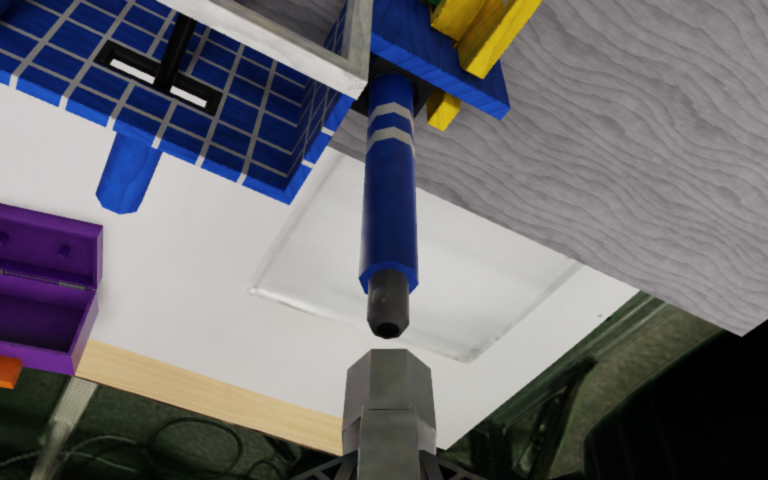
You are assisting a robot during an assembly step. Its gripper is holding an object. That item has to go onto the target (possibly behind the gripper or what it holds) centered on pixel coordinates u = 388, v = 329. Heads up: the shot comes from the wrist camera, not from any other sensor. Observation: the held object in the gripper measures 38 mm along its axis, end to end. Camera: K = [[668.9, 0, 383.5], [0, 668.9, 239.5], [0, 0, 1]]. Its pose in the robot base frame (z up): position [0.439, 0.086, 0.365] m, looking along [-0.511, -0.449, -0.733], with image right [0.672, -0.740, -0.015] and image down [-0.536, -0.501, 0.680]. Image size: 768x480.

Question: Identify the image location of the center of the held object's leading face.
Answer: (389, 382)

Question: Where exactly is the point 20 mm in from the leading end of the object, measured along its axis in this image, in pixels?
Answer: (389, 456)

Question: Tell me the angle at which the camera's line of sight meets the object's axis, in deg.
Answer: 37°

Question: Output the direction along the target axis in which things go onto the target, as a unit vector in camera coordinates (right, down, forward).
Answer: [0.02, -0.68, 0.73]

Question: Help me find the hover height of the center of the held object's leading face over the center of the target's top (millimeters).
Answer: 8.8 mm

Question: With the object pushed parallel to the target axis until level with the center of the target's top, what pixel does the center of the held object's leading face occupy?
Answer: (389, 346)

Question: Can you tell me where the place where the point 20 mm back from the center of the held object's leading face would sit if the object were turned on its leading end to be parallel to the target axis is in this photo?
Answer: (388, 479)

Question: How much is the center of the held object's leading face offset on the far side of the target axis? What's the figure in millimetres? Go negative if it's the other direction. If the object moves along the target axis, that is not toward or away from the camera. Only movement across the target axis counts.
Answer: 5.1

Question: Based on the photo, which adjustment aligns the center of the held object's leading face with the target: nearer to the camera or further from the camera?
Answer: nearer

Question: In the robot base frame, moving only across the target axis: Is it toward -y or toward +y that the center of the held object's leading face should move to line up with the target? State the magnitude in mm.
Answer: +y, 3.7 mm

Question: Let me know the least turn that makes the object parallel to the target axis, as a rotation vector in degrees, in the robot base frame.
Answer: [11, -13, 0]

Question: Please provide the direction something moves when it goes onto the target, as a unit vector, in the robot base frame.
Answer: [0.00, 0.00, -1.00]

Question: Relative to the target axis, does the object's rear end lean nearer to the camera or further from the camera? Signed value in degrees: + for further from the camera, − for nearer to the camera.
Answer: -17

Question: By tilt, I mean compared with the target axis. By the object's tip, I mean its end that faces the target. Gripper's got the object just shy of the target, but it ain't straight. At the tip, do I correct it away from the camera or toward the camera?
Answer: Toward
